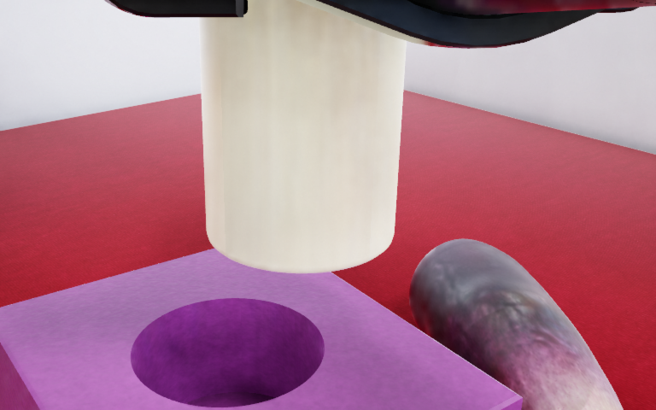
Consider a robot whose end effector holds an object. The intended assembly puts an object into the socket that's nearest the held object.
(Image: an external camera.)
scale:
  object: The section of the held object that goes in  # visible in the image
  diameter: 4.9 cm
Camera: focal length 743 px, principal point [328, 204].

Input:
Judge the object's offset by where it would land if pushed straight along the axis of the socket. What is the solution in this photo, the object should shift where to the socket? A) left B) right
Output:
A
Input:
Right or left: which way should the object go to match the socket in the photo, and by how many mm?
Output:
Left, 19.0 mm
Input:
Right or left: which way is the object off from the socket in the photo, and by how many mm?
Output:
Right, 19.0 mm
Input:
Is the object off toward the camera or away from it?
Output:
away
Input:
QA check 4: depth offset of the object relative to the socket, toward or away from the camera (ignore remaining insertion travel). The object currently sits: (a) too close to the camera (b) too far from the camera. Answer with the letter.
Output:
b
